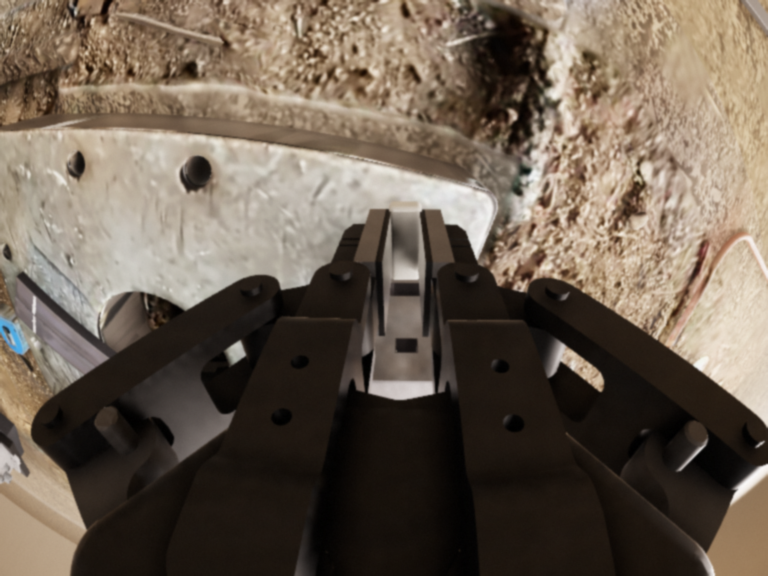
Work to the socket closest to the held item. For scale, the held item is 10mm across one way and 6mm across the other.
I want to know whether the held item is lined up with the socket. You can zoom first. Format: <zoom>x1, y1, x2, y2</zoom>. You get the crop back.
<zoom>320, 150, 510, 340</zoom>
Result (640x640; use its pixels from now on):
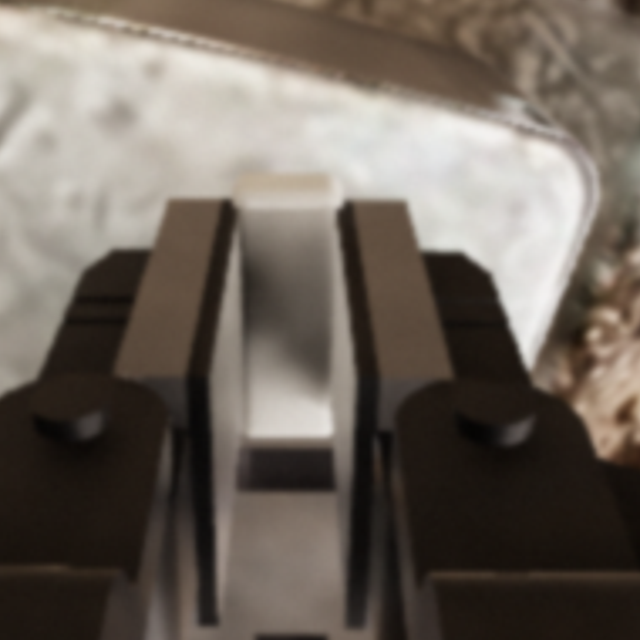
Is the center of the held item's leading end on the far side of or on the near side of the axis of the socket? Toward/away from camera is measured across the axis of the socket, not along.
near side
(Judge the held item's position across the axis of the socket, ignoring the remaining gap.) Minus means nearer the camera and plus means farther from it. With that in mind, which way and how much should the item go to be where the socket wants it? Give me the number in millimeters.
+9 mm
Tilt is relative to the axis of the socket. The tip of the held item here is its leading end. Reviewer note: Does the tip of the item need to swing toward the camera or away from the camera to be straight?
The tip needs to swing 8° toward the camera.
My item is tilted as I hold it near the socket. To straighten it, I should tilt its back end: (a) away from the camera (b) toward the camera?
a
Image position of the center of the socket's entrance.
(291,469)
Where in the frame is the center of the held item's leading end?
(287,425)
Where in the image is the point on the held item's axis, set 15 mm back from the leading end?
(287,302)
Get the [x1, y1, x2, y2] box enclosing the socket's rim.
[233, 448, 350, 491]
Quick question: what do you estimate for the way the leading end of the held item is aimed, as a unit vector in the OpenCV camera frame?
[0.04, 0.77, 0.64]
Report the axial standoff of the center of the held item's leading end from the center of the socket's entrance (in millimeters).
11
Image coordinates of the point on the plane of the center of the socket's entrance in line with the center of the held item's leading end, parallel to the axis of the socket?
(287,512)
